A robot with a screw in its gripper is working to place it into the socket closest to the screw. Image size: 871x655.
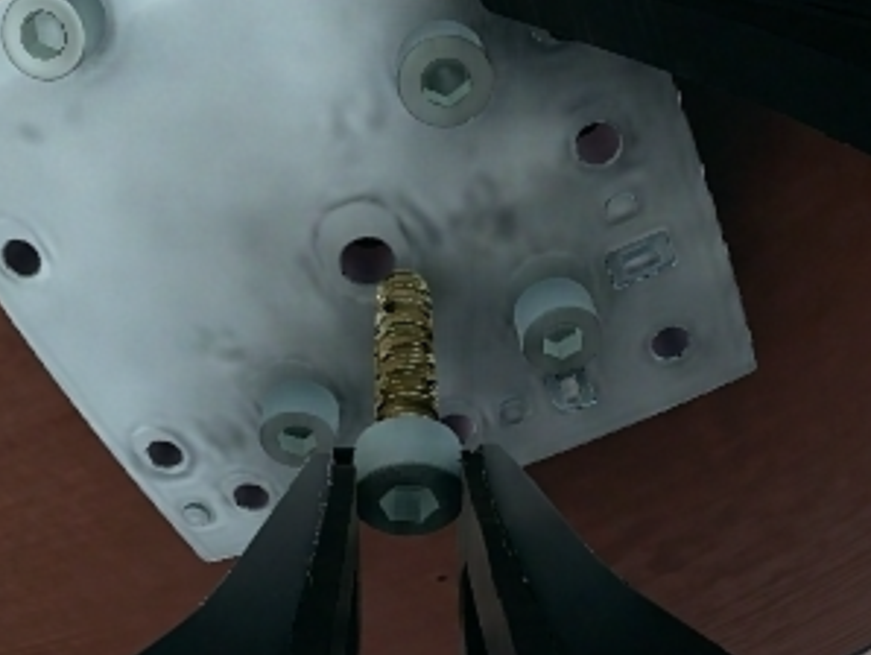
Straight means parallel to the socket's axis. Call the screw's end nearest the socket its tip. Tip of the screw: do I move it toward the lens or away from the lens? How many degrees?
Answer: Away from the lens, 2°
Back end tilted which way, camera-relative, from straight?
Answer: Away from the camera.
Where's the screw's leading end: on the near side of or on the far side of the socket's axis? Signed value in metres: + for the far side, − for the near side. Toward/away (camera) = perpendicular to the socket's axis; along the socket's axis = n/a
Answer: 0.003
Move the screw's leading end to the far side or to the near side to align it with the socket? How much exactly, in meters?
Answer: 0.003 m to the near side
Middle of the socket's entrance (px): (367, 262)
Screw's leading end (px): (404, 285)
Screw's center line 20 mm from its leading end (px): (406, 369)
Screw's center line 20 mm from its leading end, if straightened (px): (408, 365)
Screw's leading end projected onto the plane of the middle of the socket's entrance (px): (403, 280)
